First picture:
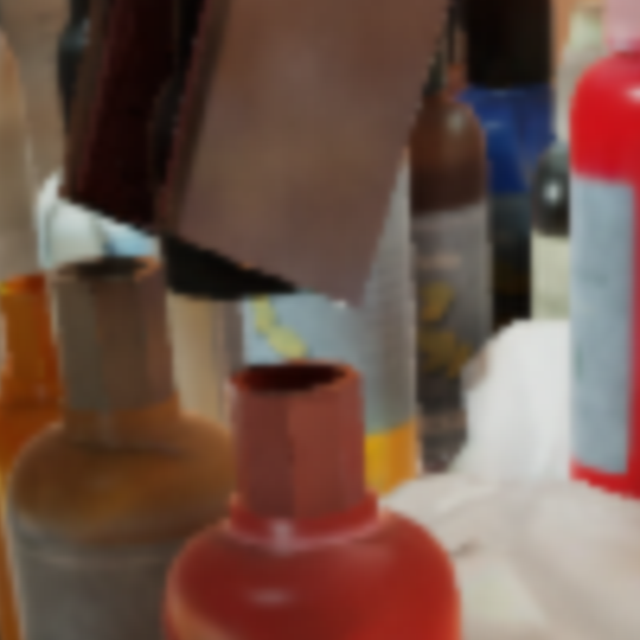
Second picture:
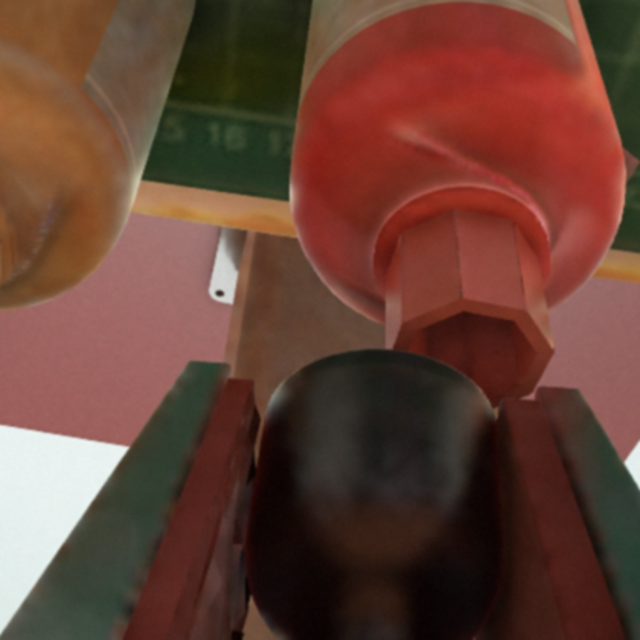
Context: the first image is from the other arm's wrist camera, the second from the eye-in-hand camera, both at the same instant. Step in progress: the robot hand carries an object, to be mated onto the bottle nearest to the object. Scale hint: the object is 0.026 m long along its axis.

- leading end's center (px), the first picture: (251, 282)
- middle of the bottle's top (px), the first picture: (294, 377)
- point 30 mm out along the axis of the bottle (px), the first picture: (268, 36)
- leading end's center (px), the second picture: (380, 428)
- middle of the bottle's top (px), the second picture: (469, 359)
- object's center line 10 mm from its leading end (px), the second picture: (376, 529)
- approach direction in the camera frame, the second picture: [0.01, -0.68, 0.73]
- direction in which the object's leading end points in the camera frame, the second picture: [0.04, -0.67, 0.74]
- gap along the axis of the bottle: 7.8 mm
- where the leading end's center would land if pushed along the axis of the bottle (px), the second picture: (380, 360)
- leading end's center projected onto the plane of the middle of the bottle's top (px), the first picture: (257, 363)
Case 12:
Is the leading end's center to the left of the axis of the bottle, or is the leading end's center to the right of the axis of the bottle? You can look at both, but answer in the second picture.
left
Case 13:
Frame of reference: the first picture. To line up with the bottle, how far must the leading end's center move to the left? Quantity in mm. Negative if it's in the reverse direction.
-3.9
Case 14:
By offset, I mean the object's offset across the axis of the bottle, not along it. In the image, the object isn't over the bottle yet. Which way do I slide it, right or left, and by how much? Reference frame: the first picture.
Right, 3.9 mm
